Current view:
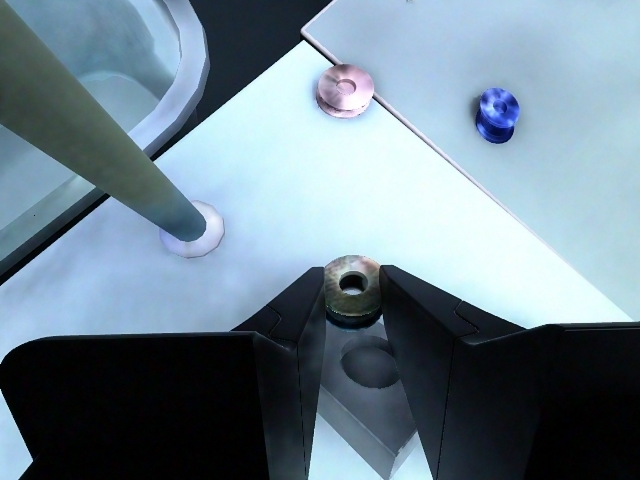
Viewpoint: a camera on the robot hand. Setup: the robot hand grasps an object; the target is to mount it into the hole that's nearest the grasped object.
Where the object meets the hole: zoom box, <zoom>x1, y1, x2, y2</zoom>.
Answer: <zoom>220, 270, 430, 480</zoom>
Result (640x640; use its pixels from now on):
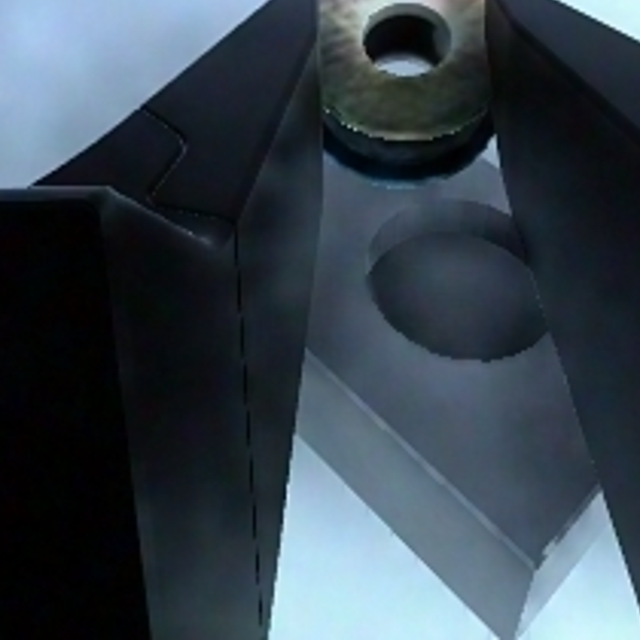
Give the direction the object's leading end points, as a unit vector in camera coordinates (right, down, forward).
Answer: [0.09, 0.64, 0.77]
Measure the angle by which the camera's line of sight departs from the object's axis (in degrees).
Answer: 30 degrees
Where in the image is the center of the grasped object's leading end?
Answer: (400, 96)
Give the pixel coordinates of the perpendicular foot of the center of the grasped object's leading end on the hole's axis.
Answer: (493, 112)
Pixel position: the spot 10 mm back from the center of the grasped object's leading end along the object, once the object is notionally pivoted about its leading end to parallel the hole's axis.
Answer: (409, 27)
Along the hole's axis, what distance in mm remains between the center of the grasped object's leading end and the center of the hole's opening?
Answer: 27.6 mm
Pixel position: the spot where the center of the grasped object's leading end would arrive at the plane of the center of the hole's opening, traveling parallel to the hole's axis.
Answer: (381, 257)
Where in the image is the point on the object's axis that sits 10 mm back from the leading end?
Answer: (399, 48)
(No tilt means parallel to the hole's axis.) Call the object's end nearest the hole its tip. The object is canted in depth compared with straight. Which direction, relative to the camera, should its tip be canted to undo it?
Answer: Toward the camera
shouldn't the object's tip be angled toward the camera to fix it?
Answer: yes
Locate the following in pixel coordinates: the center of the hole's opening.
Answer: (463, 273)
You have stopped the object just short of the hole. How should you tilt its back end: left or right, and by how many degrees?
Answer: Right, 3°
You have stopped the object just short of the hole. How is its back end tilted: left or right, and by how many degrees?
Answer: Left, 3°
